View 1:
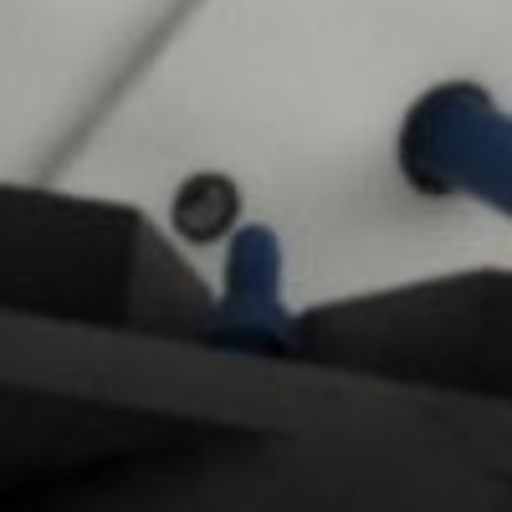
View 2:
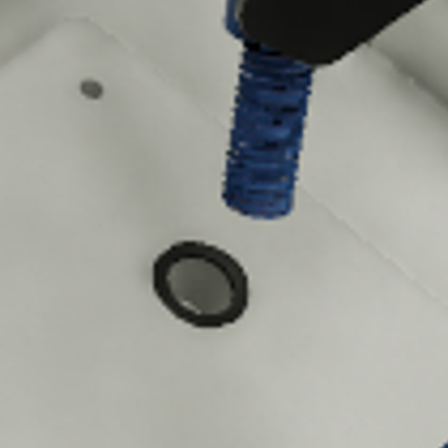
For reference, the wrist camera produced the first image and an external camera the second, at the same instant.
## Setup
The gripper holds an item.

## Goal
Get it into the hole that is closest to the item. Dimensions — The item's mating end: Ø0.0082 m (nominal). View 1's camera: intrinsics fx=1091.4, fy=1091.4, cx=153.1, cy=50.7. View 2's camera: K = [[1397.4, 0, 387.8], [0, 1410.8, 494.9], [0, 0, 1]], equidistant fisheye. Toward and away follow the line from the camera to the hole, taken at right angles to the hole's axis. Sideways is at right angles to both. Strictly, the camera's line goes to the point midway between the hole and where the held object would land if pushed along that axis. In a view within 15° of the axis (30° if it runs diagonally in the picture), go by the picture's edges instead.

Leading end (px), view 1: [254, 247]
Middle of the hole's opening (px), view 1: [206, 208]
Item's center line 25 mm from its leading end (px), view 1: [248, 347]
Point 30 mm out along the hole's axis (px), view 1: [286, 281]
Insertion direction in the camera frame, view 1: [-0.35, -0.23, 0.91]
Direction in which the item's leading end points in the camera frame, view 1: [0.12, -0.38, 0.92]
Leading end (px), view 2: [256, 204]
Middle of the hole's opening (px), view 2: [202, 284]
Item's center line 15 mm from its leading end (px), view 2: [275, 81]
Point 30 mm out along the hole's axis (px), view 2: [297, 132]
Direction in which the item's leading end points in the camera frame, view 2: [-0.18, 0.79, 0.59]
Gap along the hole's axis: 17.7 mm
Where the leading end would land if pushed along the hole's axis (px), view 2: [203, 288]
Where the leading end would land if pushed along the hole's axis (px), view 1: [209, 206]

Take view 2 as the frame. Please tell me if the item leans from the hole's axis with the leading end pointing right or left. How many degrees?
Right, 22°

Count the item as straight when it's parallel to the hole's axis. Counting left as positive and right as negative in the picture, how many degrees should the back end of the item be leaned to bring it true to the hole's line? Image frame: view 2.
-22°

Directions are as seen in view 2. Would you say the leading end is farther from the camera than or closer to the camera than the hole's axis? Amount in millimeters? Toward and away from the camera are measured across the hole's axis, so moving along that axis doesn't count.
Closer, 0.5 mm

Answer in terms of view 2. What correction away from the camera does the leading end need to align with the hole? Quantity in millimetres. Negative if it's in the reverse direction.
0.5

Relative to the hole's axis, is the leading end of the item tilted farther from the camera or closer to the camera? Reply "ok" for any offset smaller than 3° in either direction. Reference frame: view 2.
Closer

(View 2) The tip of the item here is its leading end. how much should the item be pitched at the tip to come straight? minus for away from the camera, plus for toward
-19°
